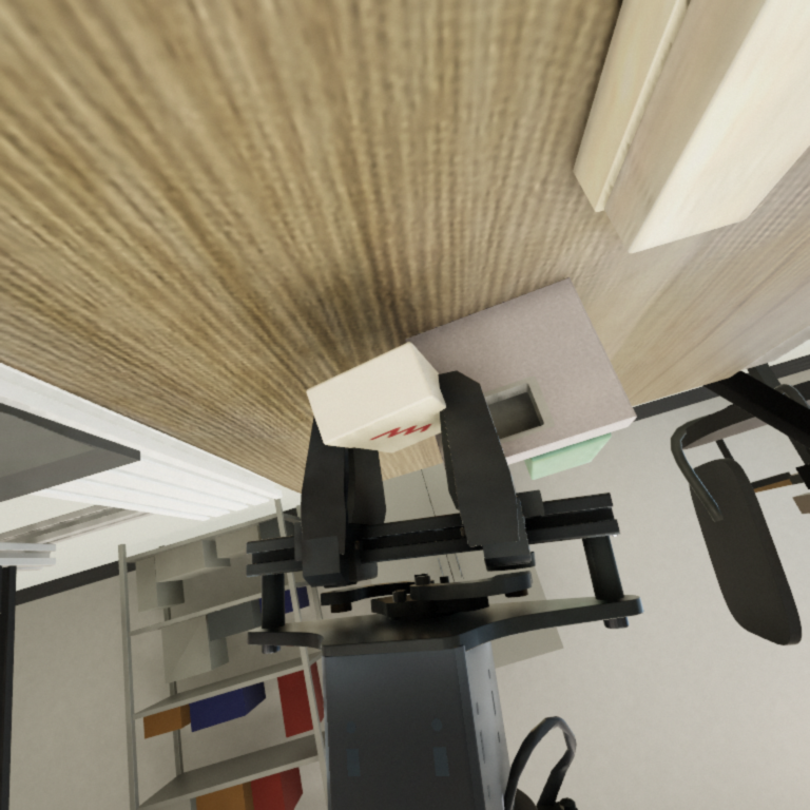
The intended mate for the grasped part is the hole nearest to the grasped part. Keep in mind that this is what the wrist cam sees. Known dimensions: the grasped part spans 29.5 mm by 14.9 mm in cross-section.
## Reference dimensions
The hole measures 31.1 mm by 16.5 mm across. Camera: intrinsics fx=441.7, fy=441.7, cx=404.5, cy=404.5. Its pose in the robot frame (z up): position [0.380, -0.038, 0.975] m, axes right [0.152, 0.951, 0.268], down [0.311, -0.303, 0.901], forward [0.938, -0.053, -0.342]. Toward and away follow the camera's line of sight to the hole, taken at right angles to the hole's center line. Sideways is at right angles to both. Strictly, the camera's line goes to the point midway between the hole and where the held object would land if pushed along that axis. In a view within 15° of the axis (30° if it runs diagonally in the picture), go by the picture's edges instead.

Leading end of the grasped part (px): (420, 419)
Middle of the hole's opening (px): (493, 417)
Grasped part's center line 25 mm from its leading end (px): (403, 411)
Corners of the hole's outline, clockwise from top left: (446, 410), (527, 382), (544, 424), (459, 452)
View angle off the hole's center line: 15°
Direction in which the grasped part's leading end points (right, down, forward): [0.24, 0.14, 0.96]
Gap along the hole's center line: 2.7 mm
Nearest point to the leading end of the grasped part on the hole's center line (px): (493, 415)
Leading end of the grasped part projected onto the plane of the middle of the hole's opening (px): (422, 421)

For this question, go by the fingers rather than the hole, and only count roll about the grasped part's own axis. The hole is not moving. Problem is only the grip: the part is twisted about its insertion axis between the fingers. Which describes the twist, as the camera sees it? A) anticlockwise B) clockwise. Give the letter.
A

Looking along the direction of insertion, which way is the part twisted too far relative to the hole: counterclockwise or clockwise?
counterclockwise

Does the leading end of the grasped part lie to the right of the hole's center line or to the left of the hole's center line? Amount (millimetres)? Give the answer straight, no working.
Left, 23.7 mm

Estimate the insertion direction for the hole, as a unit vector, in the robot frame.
[0.99, 0.10, 0.00]

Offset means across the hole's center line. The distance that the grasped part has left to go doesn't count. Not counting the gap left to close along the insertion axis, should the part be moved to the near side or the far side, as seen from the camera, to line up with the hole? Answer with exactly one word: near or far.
near

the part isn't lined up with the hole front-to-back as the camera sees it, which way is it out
back, away from the camera

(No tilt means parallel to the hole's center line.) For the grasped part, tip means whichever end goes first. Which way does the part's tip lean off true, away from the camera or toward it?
Away

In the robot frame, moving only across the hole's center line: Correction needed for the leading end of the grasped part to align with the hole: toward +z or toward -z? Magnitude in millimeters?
+z, 7.5 mm

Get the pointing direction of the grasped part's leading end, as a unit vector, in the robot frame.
[0.98, 0.14, -0.14]
